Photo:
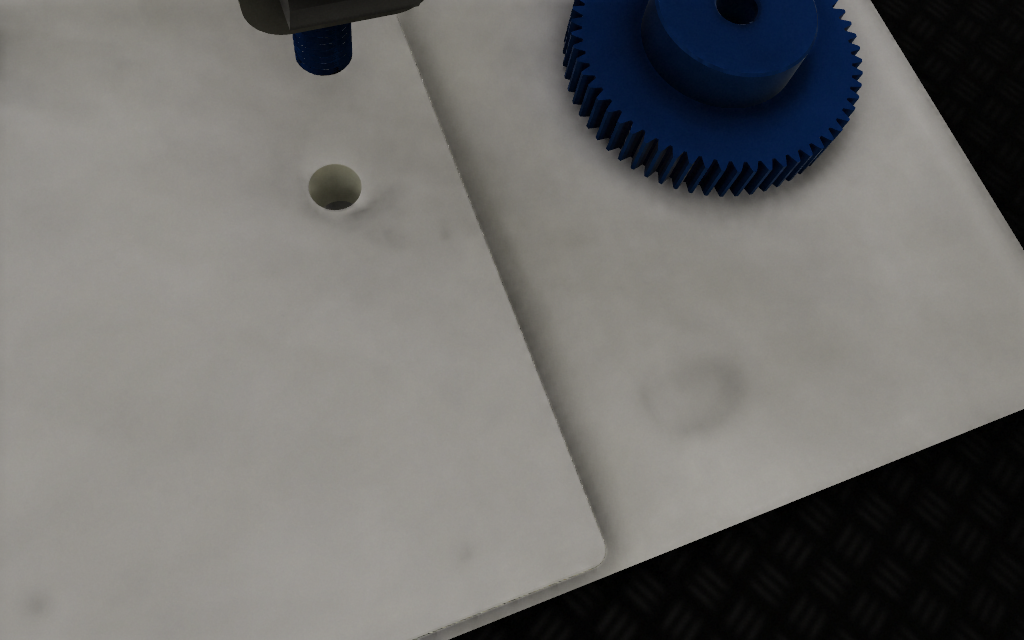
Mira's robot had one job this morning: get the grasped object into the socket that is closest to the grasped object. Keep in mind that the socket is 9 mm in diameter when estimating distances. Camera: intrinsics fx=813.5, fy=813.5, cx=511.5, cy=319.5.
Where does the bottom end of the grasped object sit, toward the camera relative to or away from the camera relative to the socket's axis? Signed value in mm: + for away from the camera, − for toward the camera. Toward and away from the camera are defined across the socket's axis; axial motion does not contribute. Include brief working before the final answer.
Leading end at (323, 53), socket at (335, 186)
Gap along the axis ≈ 32.0 mm
Pushed straight in, it lands at (341, 171)
Its miss has a component of 14.5 px away from the camera
Scale that way ≈ 4.98 px/mm
Offset = 14.5 / 4.98 = 2.9 mm
=> 2.9
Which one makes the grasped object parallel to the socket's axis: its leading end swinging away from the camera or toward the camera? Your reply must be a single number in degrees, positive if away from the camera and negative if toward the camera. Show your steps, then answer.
If it were straight, the grasped object would be seen about 39° from end-on
It's seen about 39° from end-on
Its upper end leans 39 - 39 = 0°
=> 0
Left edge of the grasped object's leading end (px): (295, 55)
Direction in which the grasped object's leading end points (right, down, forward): [-0.15, 0.37, 0.92]
